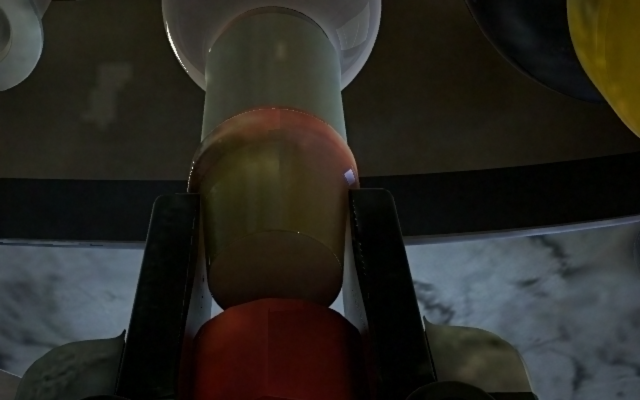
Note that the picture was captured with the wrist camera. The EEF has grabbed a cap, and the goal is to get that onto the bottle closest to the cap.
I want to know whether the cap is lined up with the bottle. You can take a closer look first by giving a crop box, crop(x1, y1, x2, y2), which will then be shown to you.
crop(140, 80, 460, 400)
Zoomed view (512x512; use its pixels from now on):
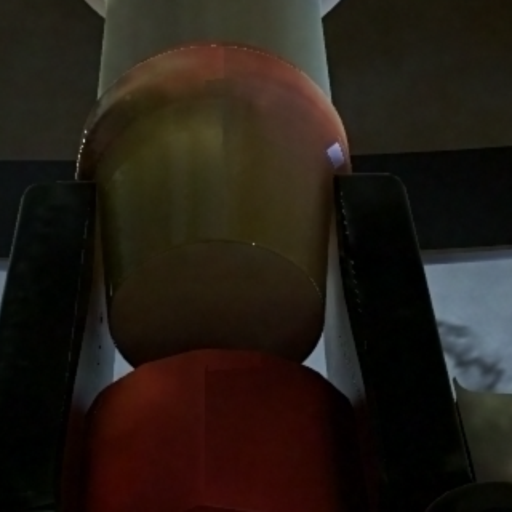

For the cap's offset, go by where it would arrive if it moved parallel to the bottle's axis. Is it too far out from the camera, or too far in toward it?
Too far out from the camera, 7.5 mm.

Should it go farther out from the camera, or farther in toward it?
Farther in toward the camera, 7.5 mm.

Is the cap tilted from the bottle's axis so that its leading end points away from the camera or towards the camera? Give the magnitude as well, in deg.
0°

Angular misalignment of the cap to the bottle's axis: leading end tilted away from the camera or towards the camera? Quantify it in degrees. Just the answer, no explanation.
0°
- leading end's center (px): (220, 448)
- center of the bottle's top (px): (217, 322)
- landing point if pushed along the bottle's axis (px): (219, 384)
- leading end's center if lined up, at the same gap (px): (217, 386)
